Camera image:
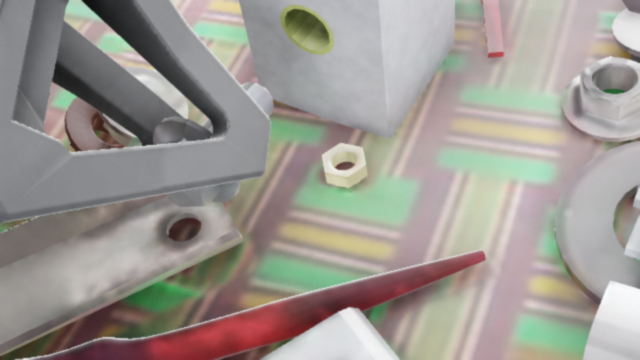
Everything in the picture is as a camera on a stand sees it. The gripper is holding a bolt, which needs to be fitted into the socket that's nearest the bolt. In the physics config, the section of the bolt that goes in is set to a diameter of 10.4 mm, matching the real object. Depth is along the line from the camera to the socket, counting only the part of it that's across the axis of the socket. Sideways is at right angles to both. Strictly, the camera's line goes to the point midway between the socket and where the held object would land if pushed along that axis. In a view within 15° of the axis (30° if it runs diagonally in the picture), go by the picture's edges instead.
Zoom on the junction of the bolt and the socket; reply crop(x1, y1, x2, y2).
crop(200, 0, 370, 170)
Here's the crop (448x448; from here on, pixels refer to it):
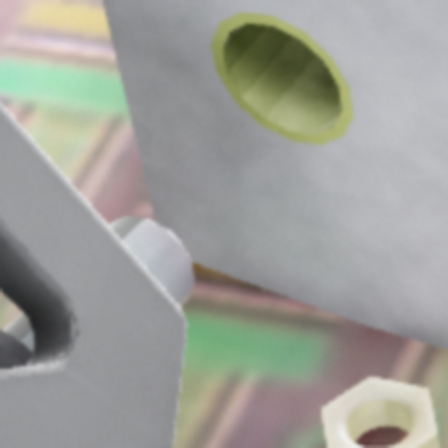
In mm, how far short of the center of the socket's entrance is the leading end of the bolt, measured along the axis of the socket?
21.2 mm
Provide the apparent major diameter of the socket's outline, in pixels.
138
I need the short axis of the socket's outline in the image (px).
83
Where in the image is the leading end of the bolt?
[157, 253]
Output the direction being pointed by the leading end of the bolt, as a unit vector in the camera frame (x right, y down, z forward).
[0.51, -0.63, 0.59]
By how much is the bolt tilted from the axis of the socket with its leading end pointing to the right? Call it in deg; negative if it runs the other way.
+4
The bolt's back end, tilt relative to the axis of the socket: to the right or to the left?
left
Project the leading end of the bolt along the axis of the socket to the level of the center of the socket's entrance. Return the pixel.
[269, 117]
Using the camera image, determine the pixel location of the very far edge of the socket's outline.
[255, 111]
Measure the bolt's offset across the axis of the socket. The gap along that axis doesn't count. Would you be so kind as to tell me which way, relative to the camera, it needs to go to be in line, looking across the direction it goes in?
Toward the camera
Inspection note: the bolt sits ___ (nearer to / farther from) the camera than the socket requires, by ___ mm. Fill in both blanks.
Farther from, 6.3 mm
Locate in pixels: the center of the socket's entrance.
[281, 79]
